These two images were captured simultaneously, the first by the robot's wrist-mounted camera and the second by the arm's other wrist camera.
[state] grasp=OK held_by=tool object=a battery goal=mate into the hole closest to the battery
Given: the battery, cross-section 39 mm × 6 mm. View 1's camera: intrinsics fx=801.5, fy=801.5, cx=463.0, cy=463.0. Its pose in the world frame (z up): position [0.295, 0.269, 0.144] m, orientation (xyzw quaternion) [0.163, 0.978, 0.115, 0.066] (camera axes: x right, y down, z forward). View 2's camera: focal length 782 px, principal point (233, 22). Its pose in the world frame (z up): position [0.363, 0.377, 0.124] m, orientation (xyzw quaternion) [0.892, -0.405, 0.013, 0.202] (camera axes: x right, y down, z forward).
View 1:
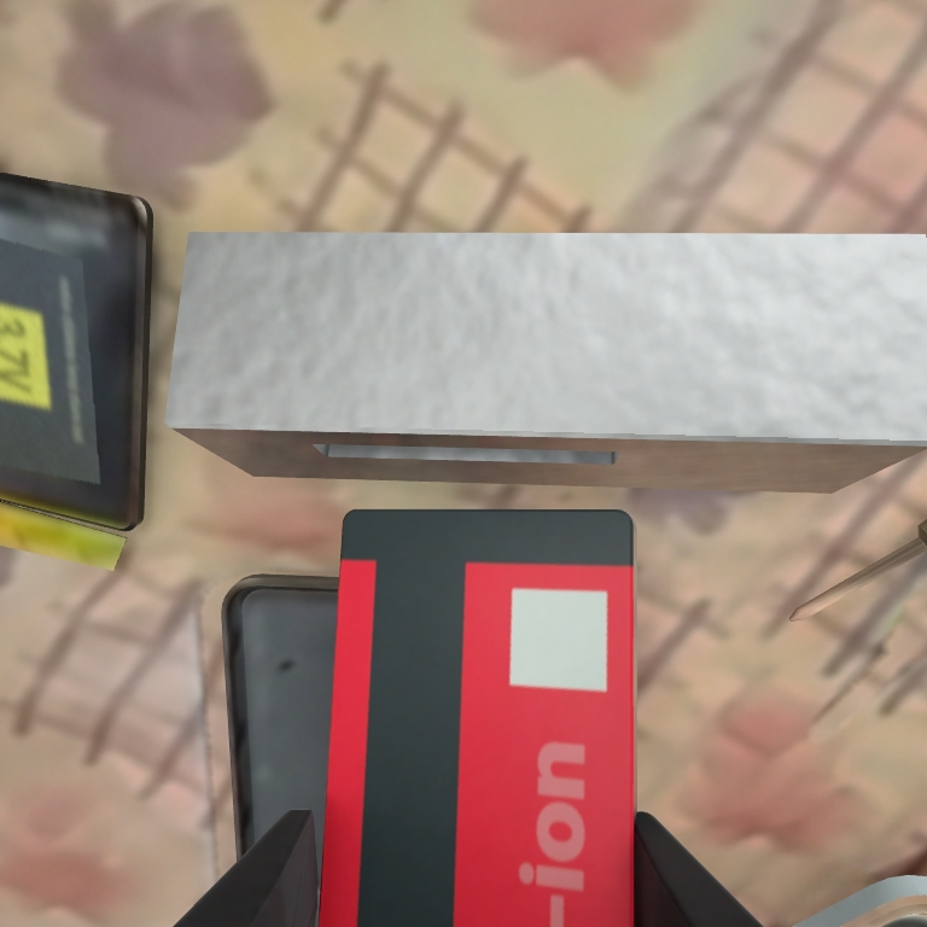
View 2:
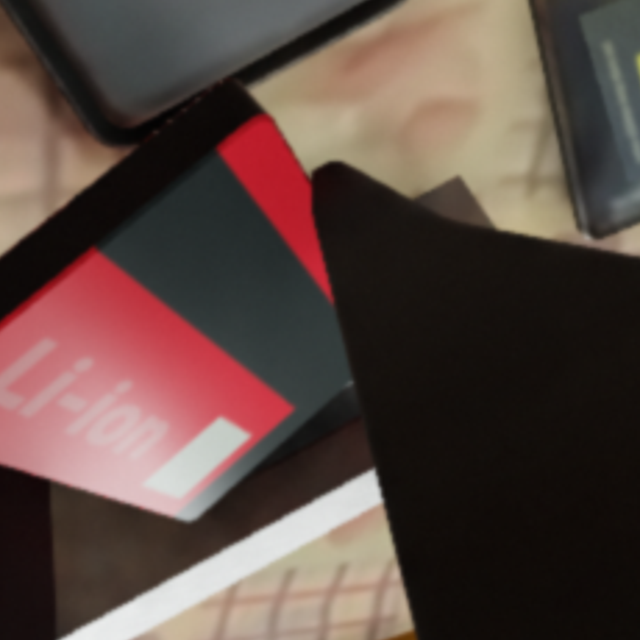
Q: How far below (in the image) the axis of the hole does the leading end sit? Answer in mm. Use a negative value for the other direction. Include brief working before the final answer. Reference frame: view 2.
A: Leading end at (288, 409), hole at (317, 405)
Gap along the axis ≈ 7.8 mm
Pushed straight in, it lands at (301, 419)
Its miss has a component of 12.5 px down in the image
Scale that way ≈ 7.33 px/mm
Offset = 12.5 / 7.33 = 1.7 mm
So: 1.7
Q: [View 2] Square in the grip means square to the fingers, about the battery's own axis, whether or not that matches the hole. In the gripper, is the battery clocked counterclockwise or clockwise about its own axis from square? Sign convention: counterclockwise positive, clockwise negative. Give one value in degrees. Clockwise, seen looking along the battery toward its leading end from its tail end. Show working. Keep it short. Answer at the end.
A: Across its leading end, its midline runs from (180, 504) to (390, 319)
Square in the fingers, that would run from (166, 464) to (412, 353)
So it's rolled about 17° counterclockwise
So: 17
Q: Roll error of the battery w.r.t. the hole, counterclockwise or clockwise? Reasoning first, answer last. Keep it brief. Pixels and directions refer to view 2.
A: Across its leading end, its midline runs from (180, 504) to (390, 319)
Matched to the hole, that would run from (169, 474) to (407, 343)
So it's rolled about 12° counterclockwise
So: counterclockwise
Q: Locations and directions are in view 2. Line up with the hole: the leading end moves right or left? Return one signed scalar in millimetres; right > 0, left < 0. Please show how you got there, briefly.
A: Leading end at (288, 409), hole at (317, 405)
Gap along the axis ≈ 7.8 mm
Pushed straight in, it lands at (301, 419)
Its miss has a component of 16.7 px left
Scale that way ≈ 6.48 px/mm
Offset = 16.7 / 6.48 = 2.6 mm
So: 2.6
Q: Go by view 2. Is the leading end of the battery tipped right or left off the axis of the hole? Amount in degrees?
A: right, 1°
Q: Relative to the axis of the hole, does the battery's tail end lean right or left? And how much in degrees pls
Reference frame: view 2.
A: left, 1°
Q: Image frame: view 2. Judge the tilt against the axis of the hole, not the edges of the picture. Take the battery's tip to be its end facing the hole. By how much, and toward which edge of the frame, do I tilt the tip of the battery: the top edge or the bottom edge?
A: 2° toward the top edge
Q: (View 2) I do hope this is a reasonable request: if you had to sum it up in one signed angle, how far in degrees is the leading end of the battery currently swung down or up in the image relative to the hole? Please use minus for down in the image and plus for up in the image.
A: -2°
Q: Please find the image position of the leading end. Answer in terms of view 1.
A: (485, 511)
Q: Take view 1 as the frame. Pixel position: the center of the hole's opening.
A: (465, 454)
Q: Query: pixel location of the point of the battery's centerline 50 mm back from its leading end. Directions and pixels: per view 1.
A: (473, 917)
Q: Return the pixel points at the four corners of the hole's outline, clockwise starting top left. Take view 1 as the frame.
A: (311, 443), (620, 451), (614, 464), (325, 456)
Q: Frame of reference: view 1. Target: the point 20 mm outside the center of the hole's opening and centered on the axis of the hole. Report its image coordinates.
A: (459, 603)
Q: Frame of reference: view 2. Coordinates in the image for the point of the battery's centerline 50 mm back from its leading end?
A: (138, 292)
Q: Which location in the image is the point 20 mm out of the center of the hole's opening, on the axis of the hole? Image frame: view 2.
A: (282, 376)
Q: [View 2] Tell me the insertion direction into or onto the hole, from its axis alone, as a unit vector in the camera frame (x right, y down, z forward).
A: [0.32, 0.56, 0.76]
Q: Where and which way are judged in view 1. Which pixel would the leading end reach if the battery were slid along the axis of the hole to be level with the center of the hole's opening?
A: (487, 454)
